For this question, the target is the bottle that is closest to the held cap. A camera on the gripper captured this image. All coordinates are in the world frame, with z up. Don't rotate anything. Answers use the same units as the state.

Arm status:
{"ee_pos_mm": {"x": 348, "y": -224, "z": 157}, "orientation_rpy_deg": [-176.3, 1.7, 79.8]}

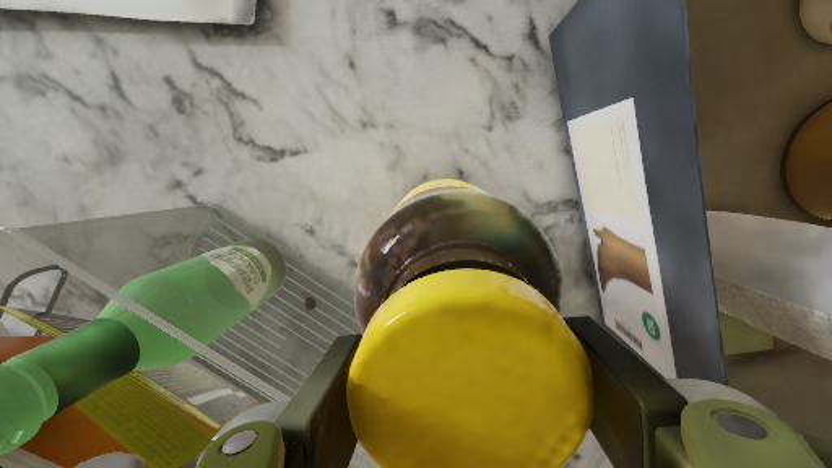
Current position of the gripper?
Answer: {"x": 348, "y": -224, "z": 157}
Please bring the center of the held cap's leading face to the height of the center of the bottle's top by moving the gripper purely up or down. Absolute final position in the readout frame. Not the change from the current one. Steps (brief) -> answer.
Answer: Now at {"x": 348, "y": -224, "z": 157}
Move by {"x": 0, "y": 0, "z": -7}
x: 348 + 0 = 348
y: -224 + 0 = -224
z: 157 - 7 = 150
Answer: {"x": 348, "y": -224, "z": 150}
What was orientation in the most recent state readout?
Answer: [-176.3, 1.7, 79.8]
